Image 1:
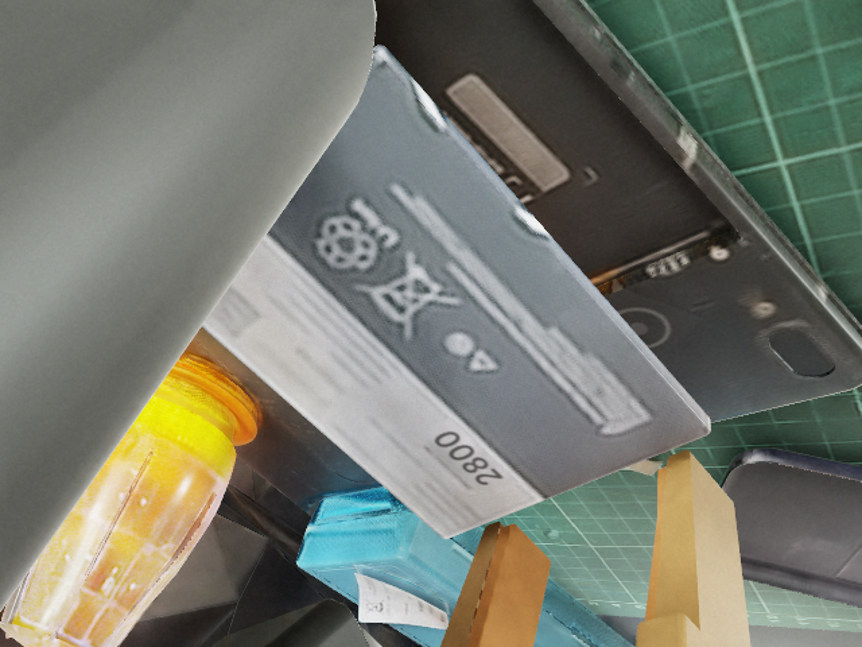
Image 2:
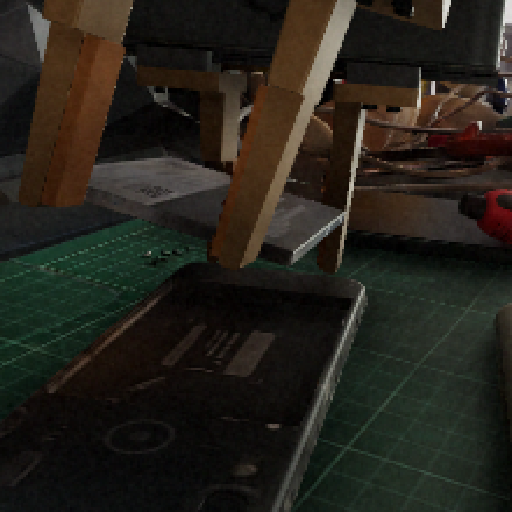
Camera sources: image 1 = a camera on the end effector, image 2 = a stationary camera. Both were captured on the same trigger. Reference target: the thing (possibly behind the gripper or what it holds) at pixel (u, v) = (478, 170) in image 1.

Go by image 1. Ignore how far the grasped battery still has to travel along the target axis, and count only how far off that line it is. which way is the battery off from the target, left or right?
right
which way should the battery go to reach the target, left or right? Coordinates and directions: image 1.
left
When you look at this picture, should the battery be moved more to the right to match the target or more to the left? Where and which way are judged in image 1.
left
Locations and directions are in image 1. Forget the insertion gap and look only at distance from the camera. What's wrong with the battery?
Too far from the camera.
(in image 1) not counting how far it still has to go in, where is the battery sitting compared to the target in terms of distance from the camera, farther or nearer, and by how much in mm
farther, 3.0 mm
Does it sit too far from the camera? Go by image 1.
Yes.
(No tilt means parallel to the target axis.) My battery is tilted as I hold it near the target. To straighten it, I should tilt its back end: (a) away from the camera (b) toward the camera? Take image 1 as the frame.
a
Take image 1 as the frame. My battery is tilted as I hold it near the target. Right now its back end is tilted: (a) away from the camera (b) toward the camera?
b
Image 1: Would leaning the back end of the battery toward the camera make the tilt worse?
Yes
